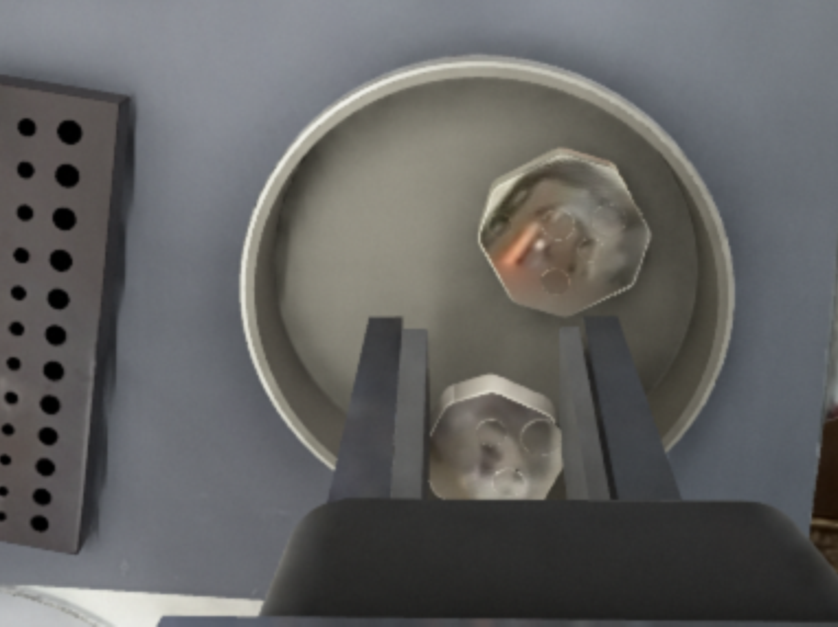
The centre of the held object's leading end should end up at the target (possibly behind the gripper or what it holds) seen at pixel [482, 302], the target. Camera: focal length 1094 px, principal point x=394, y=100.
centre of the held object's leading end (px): x=492, y=437
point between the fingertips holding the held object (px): x=492, y=373
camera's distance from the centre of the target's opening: 15.5 cm
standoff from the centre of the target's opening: 18.3 mm
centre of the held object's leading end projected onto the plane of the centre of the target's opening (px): x=490, y=371

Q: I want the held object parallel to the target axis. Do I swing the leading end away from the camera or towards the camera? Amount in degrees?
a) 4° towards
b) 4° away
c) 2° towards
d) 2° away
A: b

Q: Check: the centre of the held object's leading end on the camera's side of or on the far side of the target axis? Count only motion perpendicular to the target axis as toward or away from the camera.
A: far side
